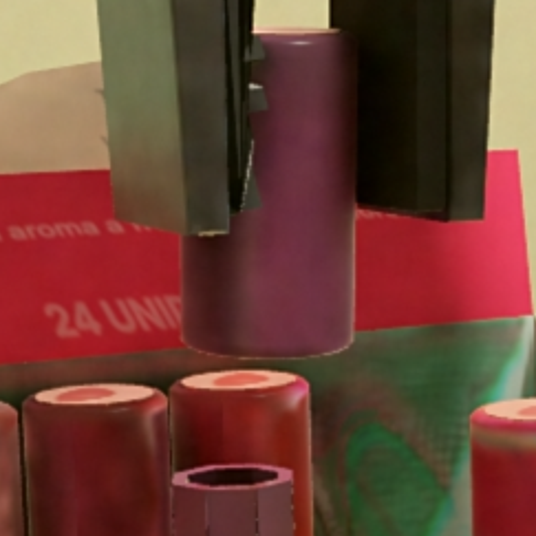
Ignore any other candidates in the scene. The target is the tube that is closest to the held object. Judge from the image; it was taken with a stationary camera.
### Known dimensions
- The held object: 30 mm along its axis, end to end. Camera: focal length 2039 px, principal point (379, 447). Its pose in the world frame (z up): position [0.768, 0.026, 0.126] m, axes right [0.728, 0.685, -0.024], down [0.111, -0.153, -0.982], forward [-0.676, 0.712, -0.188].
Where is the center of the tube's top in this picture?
(232, 476)
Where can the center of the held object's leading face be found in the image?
(266, 342)
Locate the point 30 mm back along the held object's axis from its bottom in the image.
(268, 31)
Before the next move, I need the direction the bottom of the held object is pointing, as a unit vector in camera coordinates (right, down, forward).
[-0.02, 0.97, 0.25]
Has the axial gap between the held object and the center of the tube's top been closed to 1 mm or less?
No
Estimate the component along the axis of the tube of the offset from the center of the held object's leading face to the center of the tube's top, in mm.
14.2 mm
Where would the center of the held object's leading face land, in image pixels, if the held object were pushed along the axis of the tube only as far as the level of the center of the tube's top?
(271, 484)
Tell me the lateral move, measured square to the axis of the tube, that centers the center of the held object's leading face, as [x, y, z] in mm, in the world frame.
[-6.1, 0.4, 0.0]
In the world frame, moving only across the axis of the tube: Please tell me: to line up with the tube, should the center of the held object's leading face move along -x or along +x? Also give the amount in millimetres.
-x, 6.1 mm
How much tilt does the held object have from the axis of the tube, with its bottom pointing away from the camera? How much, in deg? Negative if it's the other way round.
4
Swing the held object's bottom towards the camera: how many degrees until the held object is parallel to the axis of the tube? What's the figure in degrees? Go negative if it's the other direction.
4
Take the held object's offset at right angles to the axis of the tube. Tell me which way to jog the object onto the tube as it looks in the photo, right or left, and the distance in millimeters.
Left, 3.9 millimeters
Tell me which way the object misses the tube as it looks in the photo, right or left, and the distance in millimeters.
Right, 3.9 millimeters
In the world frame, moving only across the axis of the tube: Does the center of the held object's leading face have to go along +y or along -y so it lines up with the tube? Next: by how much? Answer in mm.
+y, 0.4 mm
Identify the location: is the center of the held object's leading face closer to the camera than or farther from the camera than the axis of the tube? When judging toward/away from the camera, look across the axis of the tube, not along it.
Closer
